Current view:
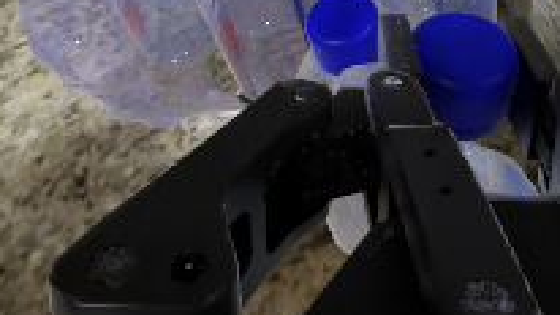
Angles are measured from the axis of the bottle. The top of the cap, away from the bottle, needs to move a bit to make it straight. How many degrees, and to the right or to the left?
9° to the left
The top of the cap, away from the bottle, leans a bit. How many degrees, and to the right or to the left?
9° to the right
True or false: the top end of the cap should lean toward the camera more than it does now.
True
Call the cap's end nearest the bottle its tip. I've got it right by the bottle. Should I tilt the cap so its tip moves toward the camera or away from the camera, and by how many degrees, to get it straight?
Tip away from the camera, 7°
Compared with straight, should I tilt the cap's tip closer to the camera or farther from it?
Farther from the camera.
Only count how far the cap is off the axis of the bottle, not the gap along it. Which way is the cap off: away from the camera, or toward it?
away
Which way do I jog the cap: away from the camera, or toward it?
toward
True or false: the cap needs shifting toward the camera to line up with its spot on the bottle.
True
